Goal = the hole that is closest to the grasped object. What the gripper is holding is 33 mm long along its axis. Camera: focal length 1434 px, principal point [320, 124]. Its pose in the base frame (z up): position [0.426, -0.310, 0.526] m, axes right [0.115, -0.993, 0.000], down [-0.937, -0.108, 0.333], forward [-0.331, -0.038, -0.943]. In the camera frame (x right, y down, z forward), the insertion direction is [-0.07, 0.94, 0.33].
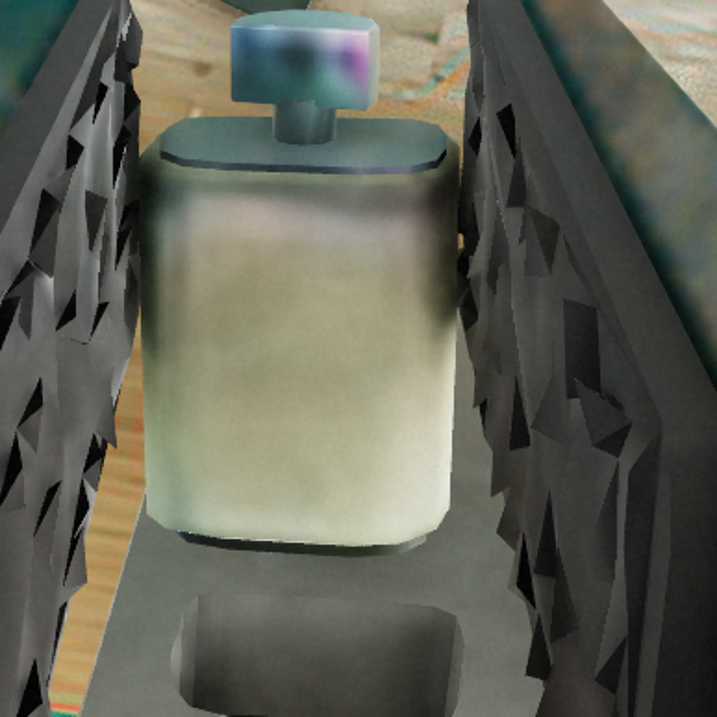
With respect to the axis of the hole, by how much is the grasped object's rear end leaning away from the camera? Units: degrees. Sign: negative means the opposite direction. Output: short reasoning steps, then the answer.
If it were straight, the grasped object would be seen about 55° from end-on
It's seen about 60° from end-on
Its rear end leans 60 - 55 = 5° further from the camera, so its leading end points nearer to the camera
Final answer: 5
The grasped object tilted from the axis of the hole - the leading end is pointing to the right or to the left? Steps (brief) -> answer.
Leading end at [299, 514]
30 mm back along its center line: [302, 79]
If it were straight, that would be at [331, 90]
The difference has a component of 30.5 px to the left
At about 16.39 px/mm, that's 30.5 / 16.39 = 1.9 mm
Its rear end leans asin(1.9 / 30) = 4° that way, so its leading end points to the right
Final answer: Right
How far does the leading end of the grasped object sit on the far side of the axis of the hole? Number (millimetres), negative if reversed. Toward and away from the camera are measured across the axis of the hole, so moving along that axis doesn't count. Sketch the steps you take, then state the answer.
Leading end at [299, 514], hole at [319, 657]
Gap along the axis ≈ 15.0 mm
Pushed straight in, it lands at [285, 694]
Its miss has a component of 39.7 px nearer to the camera
Scale that way ≈ 9.65 px/mm
Offset = 39.7 / 9.65 = 4.1 mm
Final answer: -4.1
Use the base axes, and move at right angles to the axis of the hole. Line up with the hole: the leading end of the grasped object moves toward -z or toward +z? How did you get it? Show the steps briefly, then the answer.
Move to the right ≈ 2.2 mm, along [0.05, -1.00, 0.04]
Move further from the camera ≈ 4.1 mm, along [0.00, -0.04, -1.00]
z: 2.2 × 0.04 + 4.1 × -1.0 = -4.0 mm
Final answer: -z
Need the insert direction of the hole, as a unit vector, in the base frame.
[-1.00, -0.05, 0.00]
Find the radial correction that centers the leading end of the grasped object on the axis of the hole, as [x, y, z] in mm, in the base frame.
[0.1, -2.4, -4.0]
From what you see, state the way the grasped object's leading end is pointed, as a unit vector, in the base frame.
[-0.99, -0.10, 0.08]
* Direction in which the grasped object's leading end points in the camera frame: [-0.01, 0.97, 0.26]
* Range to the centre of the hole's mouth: 11.2 cm
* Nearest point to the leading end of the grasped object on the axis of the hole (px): [334, 482]
